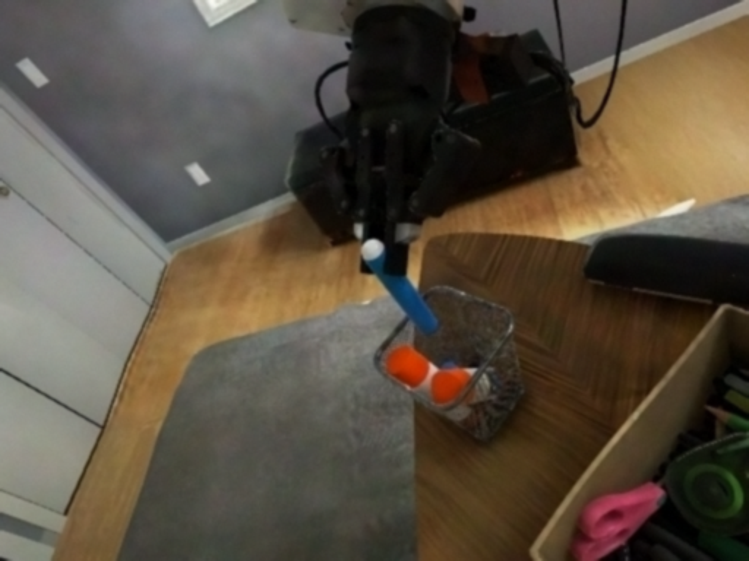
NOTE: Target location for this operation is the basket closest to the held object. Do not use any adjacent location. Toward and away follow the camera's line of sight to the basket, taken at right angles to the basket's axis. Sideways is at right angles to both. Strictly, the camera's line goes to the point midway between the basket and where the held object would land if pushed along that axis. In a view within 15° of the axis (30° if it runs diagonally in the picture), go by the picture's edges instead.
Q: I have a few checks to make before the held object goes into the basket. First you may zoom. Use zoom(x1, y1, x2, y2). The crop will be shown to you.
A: zoom(300, 260, 540, 500)
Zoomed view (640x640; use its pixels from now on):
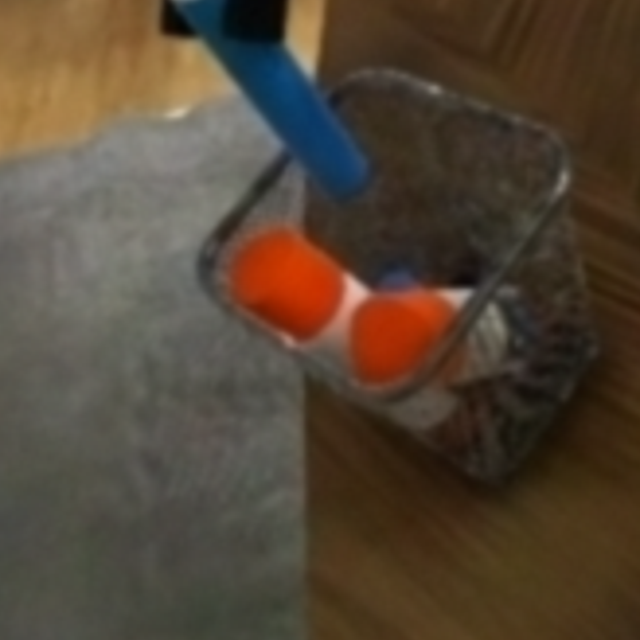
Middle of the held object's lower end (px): [343, 177]
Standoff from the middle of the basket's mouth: 2.7 mm

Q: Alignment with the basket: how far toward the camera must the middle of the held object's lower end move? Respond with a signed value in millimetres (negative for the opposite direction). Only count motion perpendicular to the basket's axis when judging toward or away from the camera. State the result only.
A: 17.1

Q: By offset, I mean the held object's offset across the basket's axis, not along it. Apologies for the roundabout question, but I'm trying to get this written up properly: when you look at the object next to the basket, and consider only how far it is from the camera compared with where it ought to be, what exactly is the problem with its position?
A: It's too far from the camera
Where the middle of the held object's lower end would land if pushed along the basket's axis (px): [347, 182]
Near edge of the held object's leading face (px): [355, 194]
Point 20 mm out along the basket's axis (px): [345, 180]
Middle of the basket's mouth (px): [371, 216]
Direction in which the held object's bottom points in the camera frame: [0.48, 0.61, 0.63]
